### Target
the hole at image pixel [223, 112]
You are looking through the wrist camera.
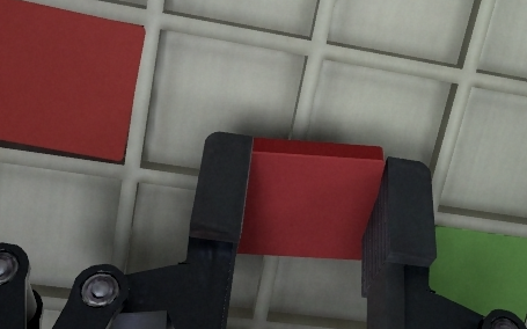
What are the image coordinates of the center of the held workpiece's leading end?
[303, 194]

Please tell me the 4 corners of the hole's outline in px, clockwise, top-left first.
[159, 28], [309, 55], [281, 189], [138, 168]

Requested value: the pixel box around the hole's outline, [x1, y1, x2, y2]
[138, 28, 309, 189]

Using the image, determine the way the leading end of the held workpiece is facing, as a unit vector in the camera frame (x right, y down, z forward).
[-0.03, -0.60, 0.80]

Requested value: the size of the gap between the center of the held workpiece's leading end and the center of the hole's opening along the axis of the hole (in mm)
7

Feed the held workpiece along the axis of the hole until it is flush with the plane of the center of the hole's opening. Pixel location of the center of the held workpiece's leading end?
[300, 179]

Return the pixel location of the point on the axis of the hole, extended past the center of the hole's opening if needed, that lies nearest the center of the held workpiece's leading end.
[222, 125]

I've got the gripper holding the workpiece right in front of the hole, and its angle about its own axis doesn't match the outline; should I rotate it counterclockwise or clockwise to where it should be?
Rotate it 7.3° clockwise.

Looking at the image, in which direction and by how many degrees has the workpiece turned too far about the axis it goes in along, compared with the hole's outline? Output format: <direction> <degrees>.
counterclockwise 7.3

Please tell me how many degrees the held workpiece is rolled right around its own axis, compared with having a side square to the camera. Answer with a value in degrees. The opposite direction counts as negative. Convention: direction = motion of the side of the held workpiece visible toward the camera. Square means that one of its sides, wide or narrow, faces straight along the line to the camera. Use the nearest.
4.5

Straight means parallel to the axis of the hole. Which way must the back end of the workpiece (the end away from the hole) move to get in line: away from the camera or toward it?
Toward it

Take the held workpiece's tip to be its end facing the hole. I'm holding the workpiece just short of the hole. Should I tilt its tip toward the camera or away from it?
Away from the camera.

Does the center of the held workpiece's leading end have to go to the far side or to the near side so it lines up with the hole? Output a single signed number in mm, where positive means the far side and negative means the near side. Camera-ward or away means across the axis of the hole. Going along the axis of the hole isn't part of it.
-15

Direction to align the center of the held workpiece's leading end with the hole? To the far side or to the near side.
Near side

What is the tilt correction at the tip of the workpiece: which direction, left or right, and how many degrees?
Left, 6.2°

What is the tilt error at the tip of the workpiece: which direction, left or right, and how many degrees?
Right, 6.2°

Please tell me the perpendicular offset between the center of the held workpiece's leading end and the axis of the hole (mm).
20
